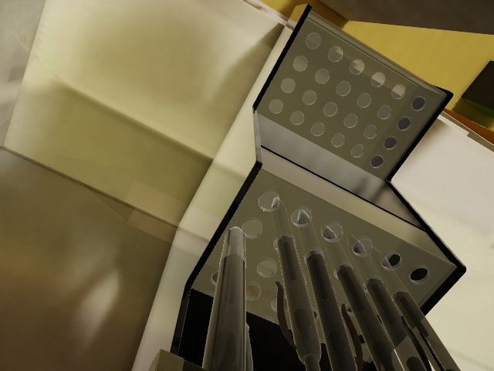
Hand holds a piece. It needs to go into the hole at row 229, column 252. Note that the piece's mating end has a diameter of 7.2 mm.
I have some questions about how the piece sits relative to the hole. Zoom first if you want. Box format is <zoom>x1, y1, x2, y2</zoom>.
<zoom>190, 180, 290, 280</zoom>
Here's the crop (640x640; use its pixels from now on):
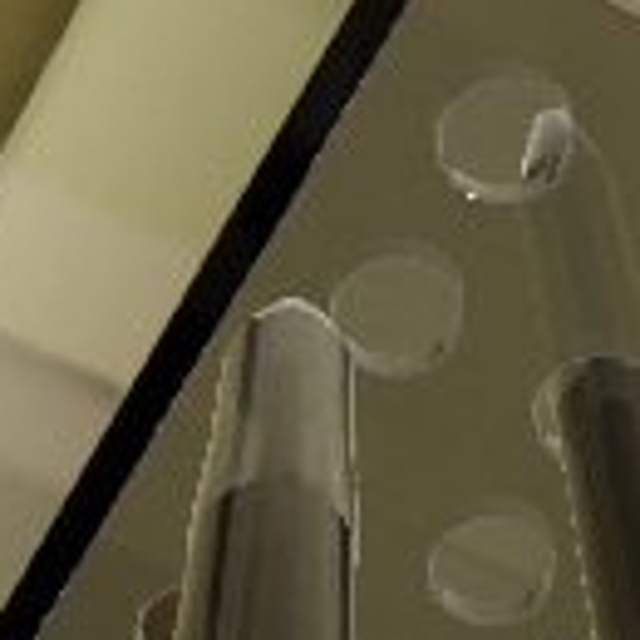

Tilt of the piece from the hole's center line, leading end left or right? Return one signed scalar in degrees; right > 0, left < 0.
-0.3

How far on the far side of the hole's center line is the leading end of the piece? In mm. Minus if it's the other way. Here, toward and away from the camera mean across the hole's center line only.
-2

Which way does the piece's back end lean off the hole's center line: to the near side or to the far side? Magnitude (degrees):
14.9° to the near side

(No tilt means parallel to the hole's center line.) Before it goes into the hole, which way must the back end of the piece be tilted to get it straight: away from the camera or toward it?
The back end must be tilted 14.9° away from the camera.
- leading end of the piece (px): (293, 315)
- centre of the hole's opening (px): (396, 317)
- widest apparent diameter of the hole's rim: 125 px
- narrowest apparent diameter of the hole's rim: 108 px
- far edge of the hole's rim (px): (394, 371)
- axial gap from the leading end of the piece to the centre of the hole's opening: 4 mm
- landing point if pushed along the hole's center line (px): (294, 291)
